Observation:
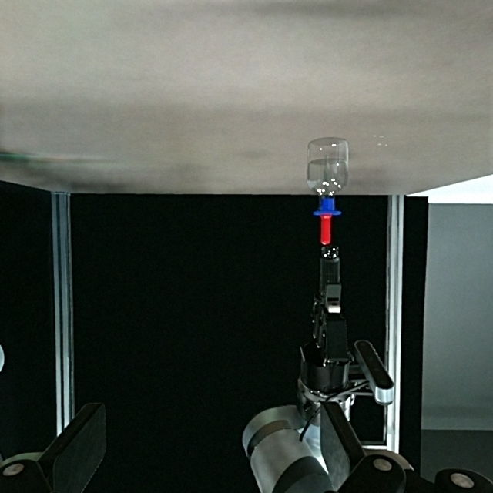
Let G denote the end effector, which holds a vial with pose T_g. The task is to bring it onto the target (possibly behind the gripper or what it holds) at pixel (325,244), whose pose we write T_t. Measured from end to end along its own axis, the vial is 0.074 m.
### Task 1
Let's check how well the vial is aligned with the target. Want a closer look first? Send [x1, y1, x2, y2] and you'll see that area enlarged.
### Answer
[280, 200, 380, 300]
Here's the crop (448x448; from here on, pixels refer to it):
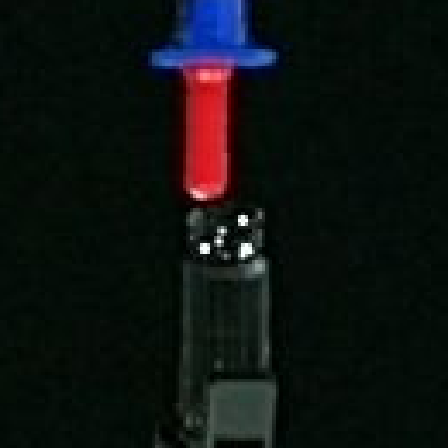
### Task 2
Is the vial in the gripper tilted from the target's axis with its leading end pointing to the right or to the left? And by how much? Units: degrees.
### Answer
1° left
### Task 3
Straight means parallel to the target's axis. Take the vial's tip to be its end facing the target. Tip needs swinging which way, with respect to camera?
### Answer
Away from the camera.
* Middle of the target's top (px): x=205, y=197
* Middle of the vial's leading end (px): x=224, y=213
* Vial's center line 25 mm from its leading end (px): x=225, y=286
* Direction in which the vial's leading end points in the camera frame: [-0.08, -0.95, -0.31]
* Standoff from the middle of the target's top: 4.7 mm
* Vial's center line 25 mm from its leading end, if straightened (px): x=224, y=291
